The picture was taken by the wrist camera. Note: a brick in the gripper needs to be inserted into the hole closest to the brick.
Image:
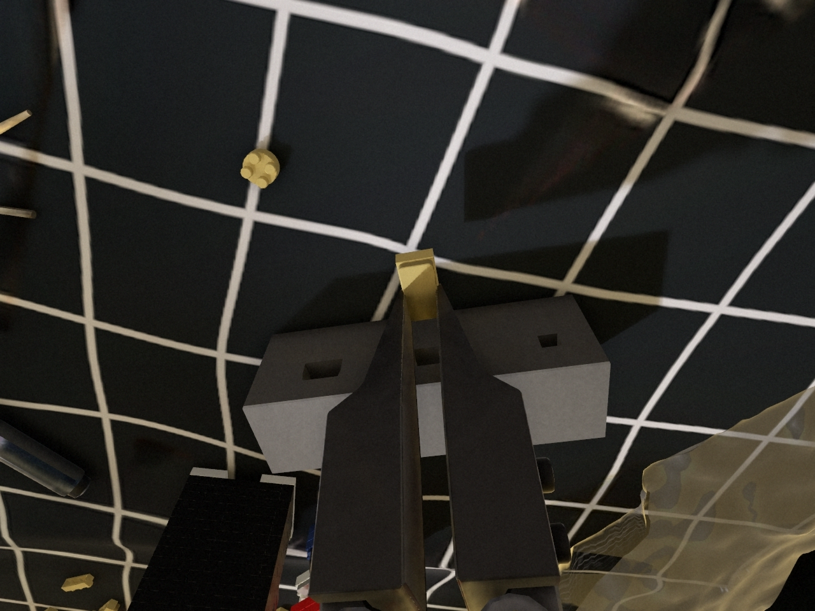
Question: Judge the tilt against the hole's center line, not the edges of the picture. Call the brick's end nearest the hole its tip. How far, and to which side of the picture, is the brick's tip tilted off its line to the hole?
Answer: 2° to the right
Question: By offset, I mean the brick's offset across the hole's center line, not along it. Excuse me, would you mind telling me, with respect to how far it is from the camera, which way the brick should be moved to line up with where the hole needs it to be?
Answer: Farther from the camera
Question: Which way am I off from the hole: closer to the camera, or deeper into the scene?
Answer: Closer to the camera.
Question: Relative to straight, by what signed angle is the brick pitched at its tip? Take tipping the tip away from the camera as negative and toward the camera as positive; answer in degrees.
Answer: -9°
